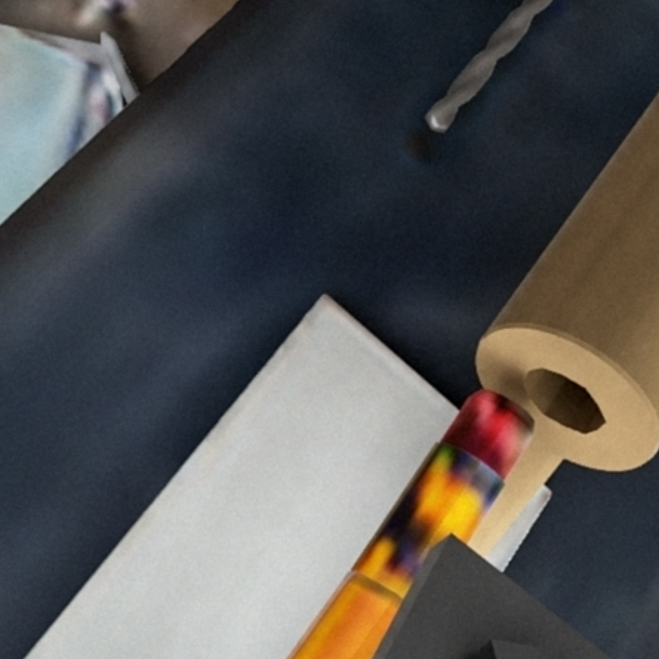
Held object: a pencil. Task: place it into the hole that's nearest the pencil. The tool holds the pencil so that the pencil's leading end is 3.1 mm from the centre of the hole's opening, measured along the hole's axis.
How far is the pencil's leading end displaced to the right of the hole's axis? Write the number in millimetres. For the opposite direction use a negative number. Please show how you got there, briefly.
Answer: Leading end at (509, 406), hole at (563, 401)
Gap along the axis ≈ 3.1 mm
Pushed straight in, it lands at (524, 384)
Its miss has a component of 41.9 px to the left
Scale that way ≈ 9.87 px/mm
Offset = 41.9 / 9.87 = 4.2 mm
Answer: -4.2

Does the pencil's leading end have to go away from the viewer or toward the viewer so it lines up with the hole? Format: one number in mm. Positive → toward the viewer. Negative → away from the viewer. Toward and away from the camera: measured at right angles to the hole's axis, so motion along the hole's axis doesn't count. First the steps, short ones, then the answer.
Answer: Leading end at (509, 406), hole at (563, 401)
Gap along the axis ≈ 3.1 mm
Pushed straight in, it lands at (524, 384)
Its miss has a component of 7.6 px away from the viewer
Scale that way ≈ 5.06 px/mm
Offset = 7.6 / 5.06 = 1.5 mm
Answer: +1.5

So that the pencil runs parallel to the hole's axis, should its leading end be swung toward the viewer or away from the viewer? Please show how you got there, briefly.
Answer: If it were straight, the pencil would be seen about 60° from end-on
It's seen about 73° from end-on
Its tail end leans 73 - 60 = 13° away from the viewer, so its leading end points toward the viewer
Answer: Away

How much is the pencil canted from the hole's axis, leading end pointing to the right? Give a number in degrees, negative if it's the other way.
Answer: +1

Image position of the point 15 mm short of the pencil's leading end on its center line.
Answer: (426, 526)

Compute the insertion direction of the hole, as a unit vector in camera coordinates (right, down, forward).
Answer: [0.53, -0.68, 0.51]

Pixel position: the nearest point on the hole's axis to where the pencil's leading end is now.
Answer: (548, 423)

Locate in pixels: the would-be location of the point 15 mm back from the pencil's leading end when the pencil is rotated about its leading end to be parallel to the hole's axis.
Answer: (433, 517)
